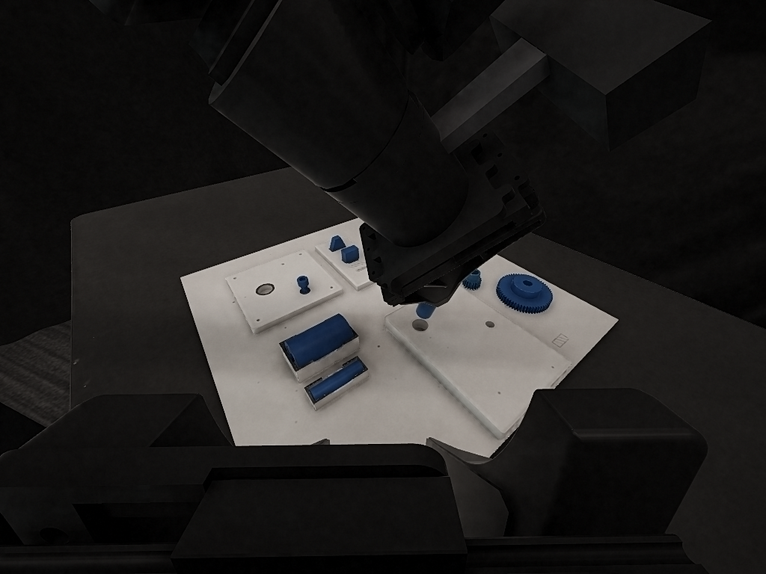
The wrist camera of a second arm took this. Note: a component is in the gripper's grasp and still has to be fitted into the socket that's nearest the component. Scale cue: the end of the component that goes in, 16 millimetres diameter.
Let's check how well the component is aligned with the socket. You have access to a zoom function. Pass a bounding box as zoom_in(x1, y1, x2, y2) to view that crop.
zoom_in(370, 250, 470, 350)
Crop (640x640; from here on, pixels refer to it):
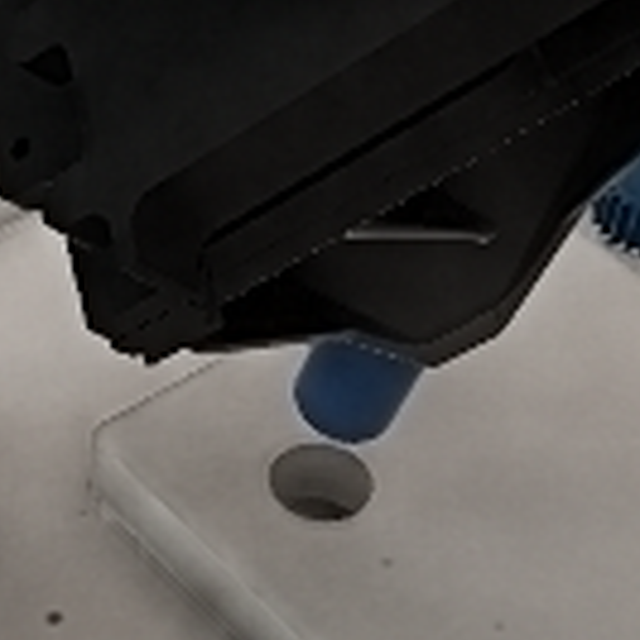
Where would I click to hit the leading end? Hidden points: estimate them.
(343,399)
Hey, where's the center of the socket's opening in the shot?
(321,480)
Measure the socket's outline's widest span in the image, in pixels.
104
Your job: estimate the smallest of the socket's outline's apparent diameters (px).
76
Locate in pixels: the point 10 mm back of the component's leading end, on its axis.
(362,365)
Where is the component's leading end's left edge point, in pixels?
(292,386)
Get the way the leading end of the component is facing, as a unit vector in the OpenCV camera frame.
[-0.16, 0.58, 0.80]
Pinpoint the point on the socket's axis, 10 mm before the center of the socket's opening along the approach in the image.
(326,439)
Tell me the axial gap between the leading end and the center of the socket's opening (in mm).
24
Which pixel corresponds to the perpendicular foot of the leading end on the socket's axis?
(334,375)
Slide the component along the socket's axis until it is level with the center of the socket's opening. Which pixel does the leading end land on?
(329,504)
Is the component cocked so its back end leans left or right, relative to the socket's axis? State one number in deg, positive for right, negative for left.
11.6
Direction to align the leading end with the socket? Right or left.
Left
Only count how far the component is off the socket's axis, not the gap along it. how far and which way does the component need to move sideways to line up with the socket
2 mm left
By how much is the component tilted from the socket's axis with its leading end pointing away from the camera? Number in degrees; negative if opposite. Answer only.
11.3
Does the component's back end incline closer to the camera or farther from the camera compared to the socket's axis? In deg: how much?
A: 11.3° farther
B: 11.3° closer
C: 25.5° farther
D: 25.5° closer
B
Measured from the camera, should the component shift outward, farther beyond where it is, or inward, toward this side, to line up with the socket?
Outward
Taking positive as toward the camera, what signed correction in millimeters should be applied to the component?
-5 mm
